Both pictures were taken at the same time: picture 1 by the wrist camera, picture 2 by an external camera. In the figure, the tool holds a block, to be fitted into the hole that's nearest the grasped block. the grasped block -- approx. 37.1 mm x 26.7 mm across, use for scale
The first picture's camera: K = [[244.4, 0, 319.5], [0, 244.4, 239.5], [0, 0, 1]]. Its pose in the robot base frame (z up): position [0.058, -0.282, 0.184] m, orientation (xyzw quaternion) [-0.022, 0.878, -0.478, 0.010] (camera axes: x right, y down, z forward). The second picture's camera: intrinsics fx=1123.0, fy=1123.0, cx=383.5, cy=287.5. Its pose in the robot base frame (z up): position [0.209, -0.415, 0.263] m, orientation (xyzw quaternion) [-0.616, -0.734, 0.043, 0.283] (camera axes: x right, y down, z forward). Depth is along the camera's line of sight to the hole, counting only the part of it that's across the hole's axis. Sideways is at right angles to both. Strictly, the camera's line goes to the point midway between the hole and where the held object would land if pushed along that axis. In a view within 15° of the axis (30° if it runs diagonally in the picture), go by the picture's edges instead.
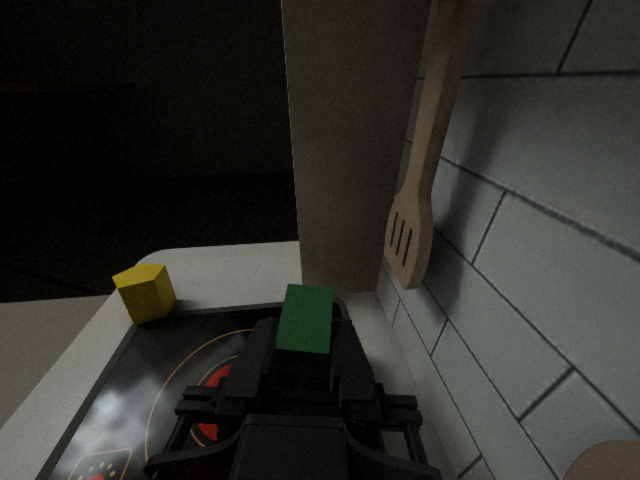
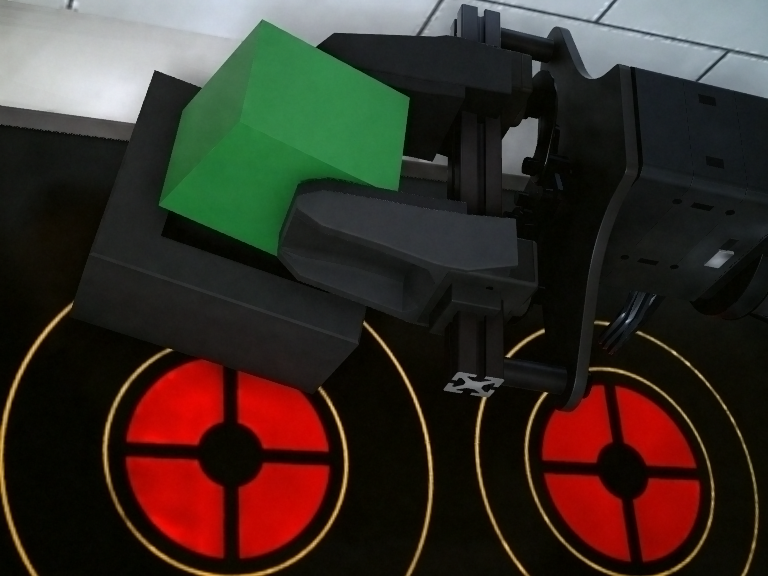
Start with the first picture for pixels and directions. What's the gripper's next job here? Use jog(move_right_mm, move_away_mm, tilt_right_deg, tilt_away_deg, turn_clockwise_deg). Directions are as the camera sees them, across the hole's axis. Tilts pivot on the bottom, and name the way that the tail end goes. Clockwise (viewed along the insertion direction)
jog(-2.1, -5.7, 1, 13, 3)
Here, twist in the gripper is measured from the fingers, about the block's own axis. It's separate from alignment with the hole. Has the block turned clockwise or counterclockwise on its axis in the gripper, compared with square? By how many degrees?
clockwise, 4 degrees
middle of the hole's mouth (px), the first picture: [305, 357]
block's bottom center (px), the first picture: [308, 344]
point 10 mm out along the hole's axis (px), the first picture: [305, 347]
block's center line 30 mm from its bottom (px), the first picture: [306, 322]
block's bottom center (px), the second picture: [243, 189]
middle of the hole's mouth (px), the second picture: [261, 210]
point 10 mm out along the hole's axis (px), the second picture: [273, 190]
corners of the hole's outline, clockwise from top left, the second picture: [195, 129], [353, 188], [329, 293], [160, 235]
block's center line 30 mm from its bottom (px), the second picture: [309, 128]
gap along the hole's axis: 5 mm
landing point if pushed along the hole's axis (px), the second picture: [238, 199]
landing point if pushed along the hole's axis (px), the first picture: [308, 348]
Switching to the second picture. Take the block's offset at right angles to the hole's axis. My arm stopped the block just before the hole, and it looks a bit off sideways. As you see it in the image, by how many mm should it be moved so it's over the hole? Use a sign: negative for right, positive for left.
-6 mm
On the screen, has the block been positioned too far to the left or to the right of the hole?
It has been positioned too far to the left.
